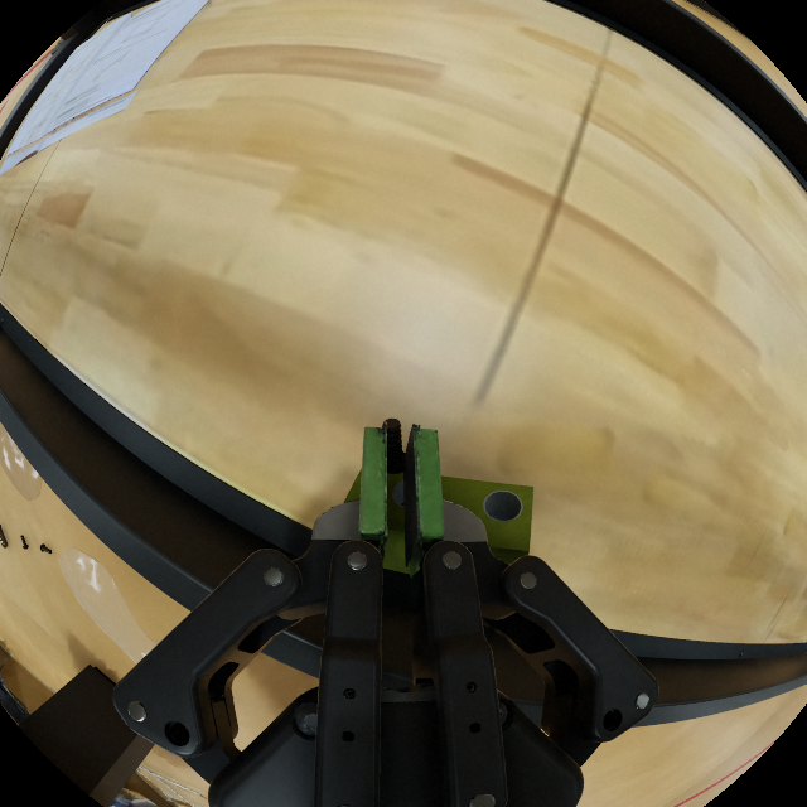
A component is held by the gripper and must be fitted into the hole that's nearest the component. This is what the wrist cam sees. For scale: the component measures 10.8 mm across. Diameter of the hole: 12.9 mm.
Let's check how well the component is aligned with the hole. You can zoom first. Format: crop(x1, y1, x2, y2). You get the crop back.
crop(330, 370, 470, 510)
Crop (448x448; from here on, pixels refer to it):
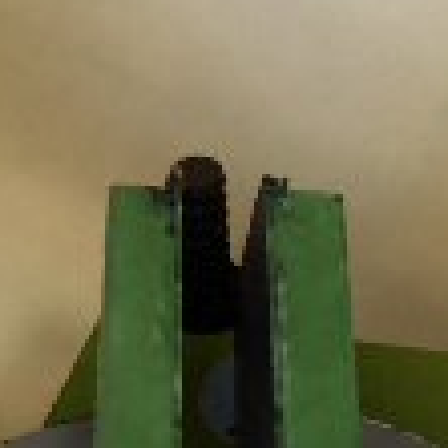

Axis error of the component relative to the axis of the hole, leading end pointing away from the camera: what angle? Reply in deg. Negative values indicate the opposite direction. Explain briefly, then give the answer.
Leading end at (206, 314)
10 mm back along its center line: (201, 245)
If it were straight, that would be at (193, 246)
The difference has a component of 0.8 px farther from the camera
At about 6.66 px/mm, that's 0.8 / 6.66 = 0.1 mm
Its tail end leans asin(0.1 / 10) = 1° that way, so its leading end points closer to the camera
Final answer: -1

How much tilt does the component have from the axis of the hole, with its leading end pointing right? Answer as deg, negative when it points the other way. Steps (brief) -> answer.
Leading end at (206, 314)
10 mm back along its center line: (201, 245)
If it were straight, that would be at (193, 246)
The difference has a component of 7.5 px right
At about 9.91 px/mm, that's 7.5 / 9.91 = 0.8 mm
Its tail end leans asin(0.8 / 10) = 5° that way, so its leading end points left
Final answer: -5

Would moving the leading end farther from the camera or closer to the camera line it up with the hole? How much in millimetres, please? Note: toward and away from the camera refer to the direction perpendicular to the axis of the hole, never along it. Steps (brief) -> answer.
Leading end at (206, 314), hole at (258, 394)
Gap along the axis ≈ 11.5 mm
Pushed straight in, it lands at (218, 383)
Its miss has a component of 17.7 px farther from the camera
Scale that way ≈ 6.7 px/mm
Offset = 17.7 / 6.7 = 2.6 mm
Final answer: Closer, 2.6 mm
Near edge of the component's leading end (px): (210, 346)
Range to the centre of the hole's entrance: 12.6 cm
